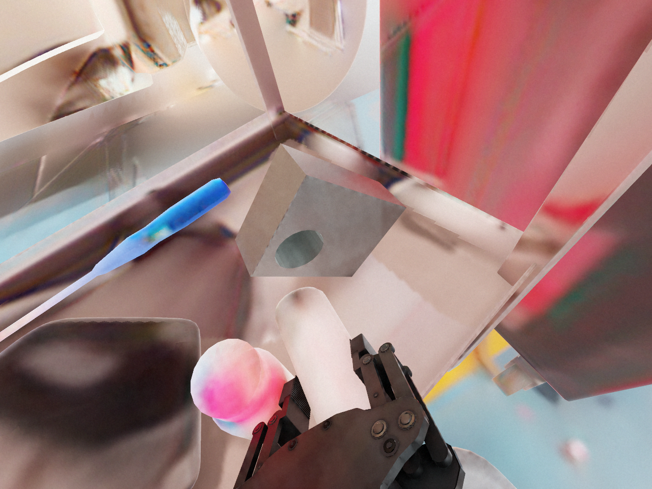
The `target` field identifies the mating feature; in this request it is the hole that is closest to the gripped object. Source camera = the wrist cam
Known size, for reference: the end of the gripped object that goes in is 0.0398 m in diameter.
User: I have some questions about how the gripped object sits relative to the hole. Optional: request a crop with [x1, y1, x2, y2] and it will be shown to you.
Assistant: [190, 200, 440, 450]
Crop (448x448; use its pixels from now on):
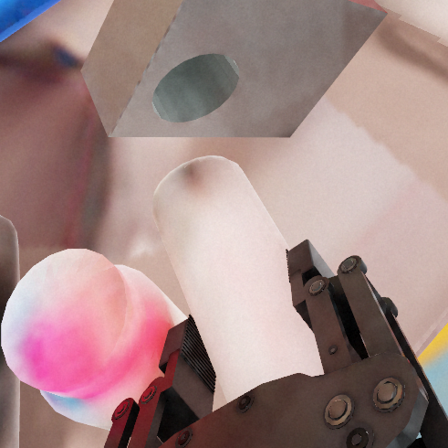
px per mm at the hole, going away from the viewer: 1.4
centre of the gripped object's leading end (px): (195, 187)
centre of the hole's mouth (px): (197, 89)
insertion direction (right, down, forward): [-0.46, -0.67, 0.58]

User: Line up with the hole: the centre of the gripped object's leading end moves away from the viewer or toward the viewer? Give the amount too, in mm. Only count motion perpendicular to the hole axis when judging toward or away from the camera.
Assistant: 12.3 mm toward

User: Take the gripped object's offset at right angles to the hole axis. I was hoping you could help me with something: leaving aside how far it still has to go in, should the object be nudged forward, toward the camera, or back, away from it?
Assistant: forward
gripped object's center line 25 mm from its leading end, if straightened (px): (222, 240)
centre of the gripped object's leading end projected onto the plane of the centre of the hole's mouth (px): (164, 127)

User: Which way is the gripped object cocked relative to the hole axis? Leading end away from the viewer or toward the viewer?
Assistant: away
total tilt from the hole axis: 7°
